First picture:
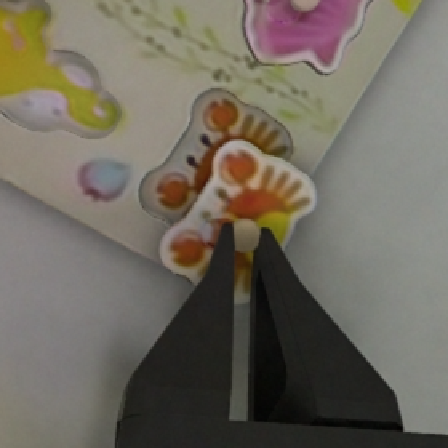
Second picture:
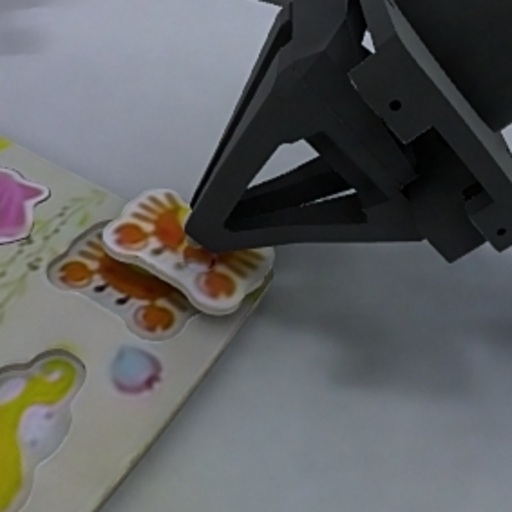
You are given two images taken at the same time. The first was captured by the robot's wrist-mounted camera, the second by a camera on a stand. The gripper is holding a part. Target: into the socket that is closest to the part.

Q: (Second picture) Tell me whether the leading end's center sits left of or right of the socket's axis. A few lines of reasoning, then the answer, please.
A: Leading end at [188, 250], socket at [133, 275]
Gap along the axis ≈ 7.2 mm
Pushed straight in, it lands at [186, 264]
Its miss has a component of 52.6 px right
Scale that way ≈ 2.73 px/mm
Offset = 52.6 / 2.73 = 19.3 mm
Answer: right
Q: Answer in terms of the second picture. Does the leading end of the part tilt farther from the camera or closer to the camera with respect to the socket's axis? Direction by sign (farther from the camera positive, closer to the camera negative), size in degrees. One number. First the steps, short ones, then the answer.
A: Leading end at [188, 250]
10 mm back along its center line: [192, 230]
If it were straight, that would be at [190, 229]
The difference has a component of 0.7 px closer to the camera
At about 1.83 px/mm, that's 0.7 / 1.83 = 0.4 mm
Its back end leans asin(0.4 / 10) = 2° that way, so its leading end points farther from the camera
Answer: 2
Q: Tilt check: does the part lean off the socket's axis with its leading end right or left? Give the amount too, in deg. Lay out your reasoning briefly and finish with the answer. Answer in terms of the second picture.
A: Leading end at [188, 250]
10 mm back along its center line: [192, 230]
If it were straight, that would be at [190, 229]
The difference has a component of 2.7 px right
At about 2.83 px/mm, that's 2.7 / 2.83 = 1.0 mm
Its back end leans asin(1.0 / 10) = 6° that way, so its leading end points left
Answer: left, 6°
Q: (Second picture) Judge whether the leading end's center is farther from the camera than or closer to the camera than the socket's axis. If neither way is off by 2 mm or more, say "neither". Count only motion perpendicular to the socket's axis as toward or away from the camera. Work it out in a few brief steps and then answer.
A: Leading end at [188, 250], socket at [133, 275]
Gap along the axis ≈ 7.2 mm
Pushed straight in, it lands at [186, 264]
Its miss has a component of 14.4 px farther from the camera
Scale that way ≈ 1.9 px/mm
Offset = 14.4 / 1.9 = 7.6 mm
Answer: farther
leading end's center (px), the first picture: [238, 221]
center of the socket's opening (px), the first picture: [217, 169]
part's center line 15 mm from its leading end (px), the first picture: [242, 232]
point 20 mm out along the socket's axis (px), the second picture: [134, 233]
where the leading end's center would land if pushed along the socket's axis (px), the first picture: [235, 218]
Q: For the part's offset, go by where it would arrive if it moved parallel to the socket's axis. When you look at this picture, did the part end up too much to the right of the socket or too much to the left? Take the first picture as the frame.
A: right
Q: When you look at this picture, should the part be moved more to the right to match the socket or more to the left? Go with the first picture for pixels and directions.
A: left
